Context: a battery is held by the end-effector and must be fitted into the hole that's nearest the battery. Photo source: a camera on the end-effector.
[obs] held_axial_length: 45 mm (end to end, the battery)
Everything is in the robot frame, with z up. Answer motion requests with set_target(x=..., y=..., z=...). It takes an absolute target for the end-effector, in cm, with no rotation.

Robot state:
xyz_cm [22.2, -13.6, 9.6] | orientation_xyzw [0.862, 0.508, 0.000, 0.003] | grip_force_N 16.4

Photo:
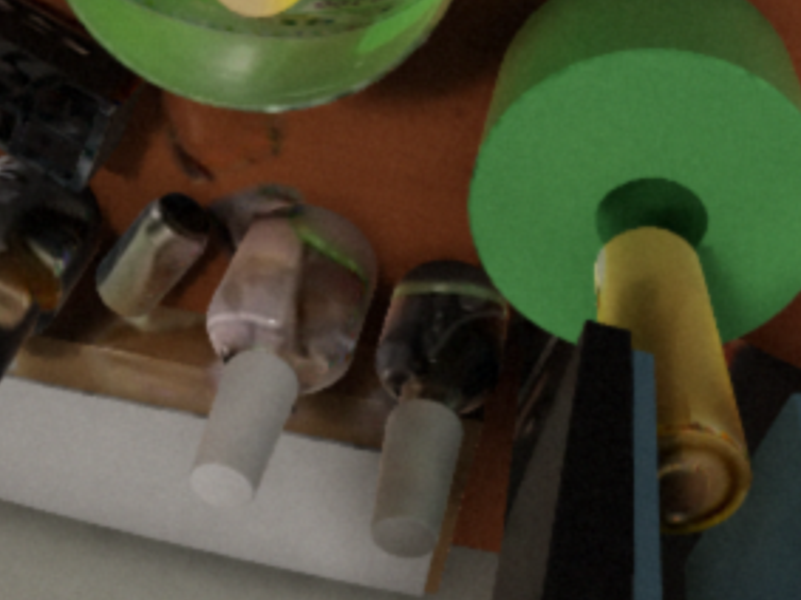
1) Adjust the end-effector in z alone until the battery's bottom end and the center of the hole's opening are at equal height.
set_target(x=22.2, y=-13.6, z=7.8)

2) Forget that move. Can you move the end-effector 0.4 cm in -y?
set_target(x=22.2, y=-14.0, z=9.6)
